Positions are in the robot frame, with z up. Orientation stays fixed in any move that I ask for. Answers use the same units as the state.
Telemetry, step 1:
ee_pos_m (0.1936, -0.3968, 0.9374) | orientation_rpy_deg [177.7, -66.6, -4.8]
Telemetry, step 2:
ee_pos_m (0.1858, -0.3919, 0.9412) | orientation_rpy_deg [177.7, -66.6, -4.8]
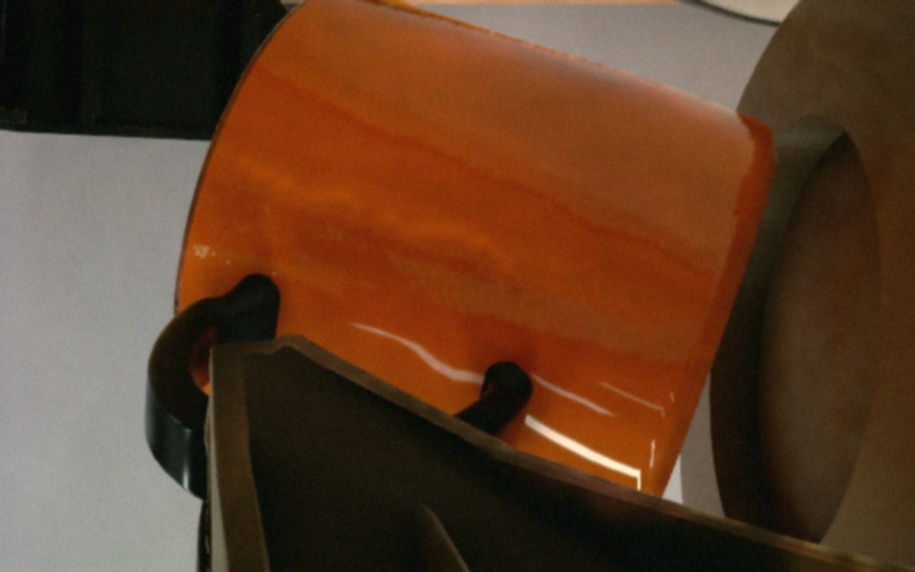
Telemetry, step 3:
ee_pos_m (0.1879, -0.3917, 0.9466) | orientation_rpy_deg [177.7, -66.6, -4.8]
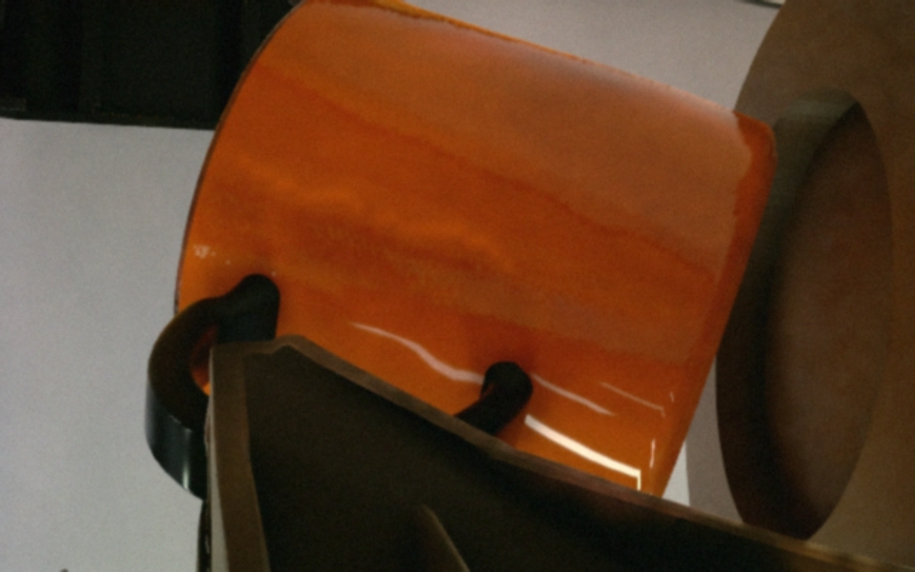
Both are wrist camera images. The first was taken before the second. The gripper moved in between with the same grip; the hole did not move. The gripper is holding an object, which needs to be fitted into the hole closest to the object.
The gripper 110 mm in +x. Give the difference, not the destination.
(0.1100, 0.0000, 0.0000)
